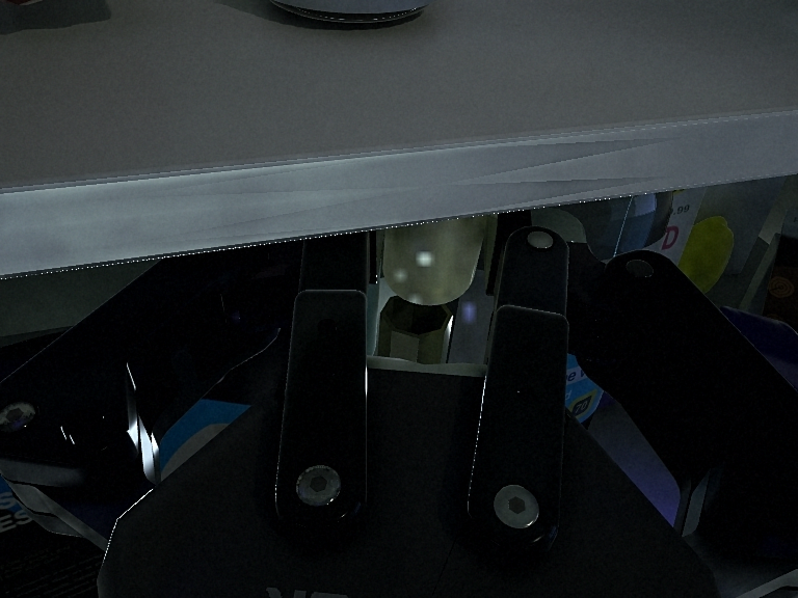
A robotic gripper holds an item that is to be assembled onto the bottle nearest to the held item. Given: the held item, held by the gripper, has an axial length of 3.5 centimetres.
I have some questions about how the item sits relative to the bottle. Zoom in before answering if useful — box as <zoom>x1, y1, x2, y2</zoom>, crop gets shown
<zoom>280, 140, 530, 390</zoom>
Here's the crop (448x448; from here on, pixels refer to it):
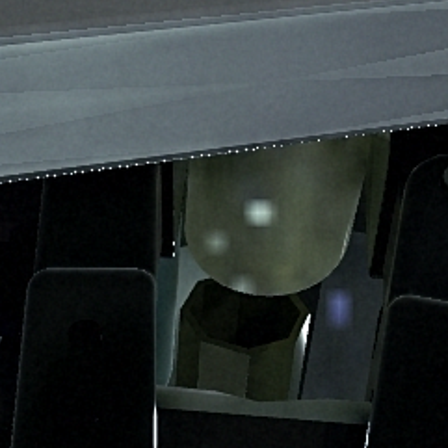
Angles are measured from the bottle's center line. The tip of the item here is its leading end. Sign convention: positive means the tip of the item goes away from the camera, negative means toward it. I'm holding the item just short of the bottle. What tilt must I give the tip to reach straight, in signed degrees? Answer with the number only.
-13.7
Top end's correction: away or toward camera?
away
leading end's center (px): [266, 233]
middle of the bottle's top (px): [245, 311]
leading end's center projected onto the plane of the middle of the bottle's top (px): [257, 313]
